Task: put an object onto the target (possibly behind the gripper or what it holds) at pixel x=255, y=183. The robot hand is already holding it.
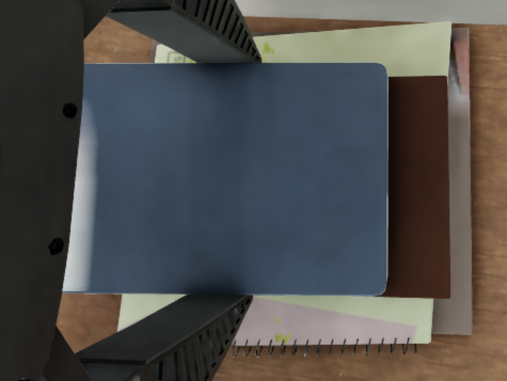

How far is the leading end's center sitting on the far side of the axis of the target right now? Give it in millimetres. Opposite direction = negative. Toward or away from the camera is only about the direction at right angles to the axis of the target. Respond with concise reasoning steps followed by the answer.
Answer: Leading end at x=233, y=174, target at x=255, y=183
Gap along the axis ≈ 9.3 mm
Pushed straight on, it lands at x=242, y=174
Its miss has a component of 12.3 px farther from the camera
Scale that way ≈ 1.91 px/mm
Offset = 12.3 / 1.91 = 6.4 mm
So: 6.4
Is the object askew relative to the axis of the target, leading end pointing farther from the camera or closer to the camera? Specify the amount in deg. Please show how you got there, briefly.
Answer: If it were straight, the object would be seen about 28° from end-on
It's seen about 24° from end-on
Its rear end leans 28 - 24 = 4° closer to the camera, so its leading end points farther from the camera
So: Farther, 4°
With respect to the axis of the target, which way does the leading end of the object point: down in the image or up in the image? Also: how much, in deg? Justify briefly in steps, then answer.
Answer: Leading end at x=233, y=174
10 mm back along its center line: x=223, y=175
If it were straight, that would be at x=222, y=175
The difference has a component of 0.2 px down in the image
At about 2.19 px/mm, that's 0.2 / 2.19 = 0.1 mm
Its rear end leans asin(0.1 / 10) = 1° that way, so its leading end points up in the image
So: Up, 1°
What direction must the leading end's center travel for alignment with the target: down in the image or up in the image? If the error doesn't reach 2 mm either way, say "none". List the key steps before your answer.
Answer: Leading end at x=233, y=174, target at x=255, y=183
Gap along the axis ≈ 9.3 mm
Pushed straight on, it lands at x=242, y=174
Its miss has a component of 9.9 px up in the image
Scale that way ≈ 1.98 px/mm
Offset = 9.9 / 1.98 = 5.0 mm
So: Down
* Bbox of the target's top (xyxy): [67, 74, 451, 300]
